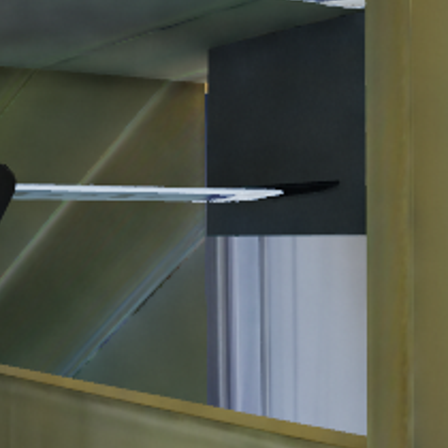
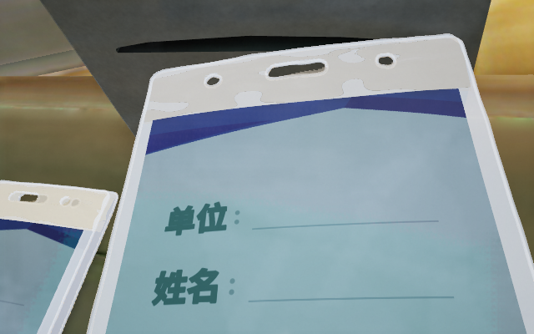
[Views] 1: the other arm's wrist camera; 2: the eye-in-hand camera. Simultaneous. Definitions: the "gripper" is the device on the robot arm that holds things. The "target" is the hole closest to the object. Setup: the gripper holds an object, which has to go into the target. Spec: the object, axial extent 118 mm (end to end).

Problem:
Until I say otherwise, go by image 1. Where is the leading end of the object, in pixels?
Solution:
[246, 197]

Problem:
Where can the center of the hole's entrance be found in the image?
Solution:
[281, 190]

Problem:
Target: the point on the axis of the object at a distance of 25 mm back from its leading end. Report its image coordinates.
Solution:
[187, 195]

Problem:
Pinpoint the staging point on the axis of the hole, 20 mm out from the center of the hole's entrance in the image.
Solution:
[237, 189]

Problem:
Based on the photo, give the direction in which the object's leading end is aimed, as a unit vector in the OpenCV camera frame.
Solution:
[0.89, -0.01, 0.46]

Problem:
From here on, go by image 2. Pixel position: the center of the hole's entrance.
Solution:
[241, 43]

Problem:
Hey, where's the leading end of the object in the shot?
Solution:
[296, 51]

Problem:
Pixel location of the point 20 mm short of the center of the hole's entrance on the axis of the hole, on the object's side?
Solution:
[222, 101]

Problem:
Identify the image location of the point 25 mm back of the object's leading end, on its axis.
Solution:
[297, 134]

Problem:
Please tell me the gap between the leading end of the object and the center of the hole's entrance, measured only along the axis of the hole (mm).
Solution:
6

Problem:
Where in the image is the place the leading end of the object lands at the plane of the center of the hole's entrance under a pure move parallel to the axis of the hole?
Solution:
[300, 35]

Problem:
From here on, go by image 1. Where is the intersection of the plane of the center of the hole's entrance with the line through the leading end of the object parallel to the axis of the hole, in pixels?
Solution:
[258, 197]

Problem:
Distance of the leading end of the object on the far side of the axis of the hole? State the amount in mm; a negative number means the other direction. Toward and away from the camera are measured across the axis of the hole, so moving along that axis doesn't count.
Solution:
16

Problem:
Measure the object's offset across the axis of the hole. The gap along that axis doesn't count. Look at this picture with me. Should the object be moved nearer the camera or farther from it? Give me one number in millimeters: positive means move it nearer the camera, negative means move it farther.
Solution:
+16 mm

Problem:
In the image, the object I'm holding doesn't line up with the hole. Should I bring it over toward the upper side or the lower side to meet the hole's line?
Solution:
upper

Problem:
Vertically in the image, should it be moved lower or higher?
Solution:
Higher

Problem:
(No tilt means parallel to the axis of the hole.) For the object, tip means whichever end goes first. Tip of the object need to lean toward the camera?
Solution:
No

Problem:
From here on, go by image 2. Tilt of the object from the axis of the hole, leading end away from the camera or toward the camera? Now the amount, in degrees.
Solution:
3.4° away
